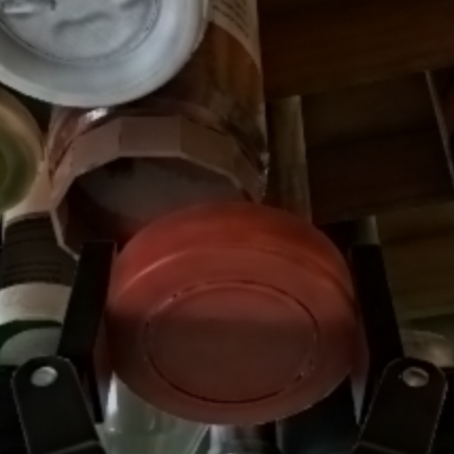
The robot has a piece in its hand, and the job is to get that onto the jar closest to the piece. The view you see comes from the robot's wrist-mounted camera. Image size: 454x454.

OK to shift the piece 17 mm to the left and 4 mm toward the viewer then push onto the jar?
No. Swing the piece's back end 12° away from the viewer, pivoting on its leading end. Then make that move, and push it straight on.
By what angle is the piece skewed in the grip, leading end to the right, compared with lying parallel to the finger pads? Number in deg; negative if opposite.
-1
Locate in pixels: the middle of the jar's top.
(156, 227)
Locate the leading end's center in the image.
(230, 300)
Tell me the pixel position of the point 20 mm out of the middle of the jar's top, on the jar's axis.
(153, 296)
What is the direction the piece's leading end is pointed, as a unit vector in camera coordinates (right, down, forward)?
[-0.03, -0.69, 0.73]
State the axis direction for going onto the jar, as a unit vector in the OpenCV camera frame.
[-0.04, -0.82, 0.57]
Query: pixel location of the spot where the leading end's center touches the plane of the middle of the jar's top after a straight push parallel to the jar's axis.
(229, 240)
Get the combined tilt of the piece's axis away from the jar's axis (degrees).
12
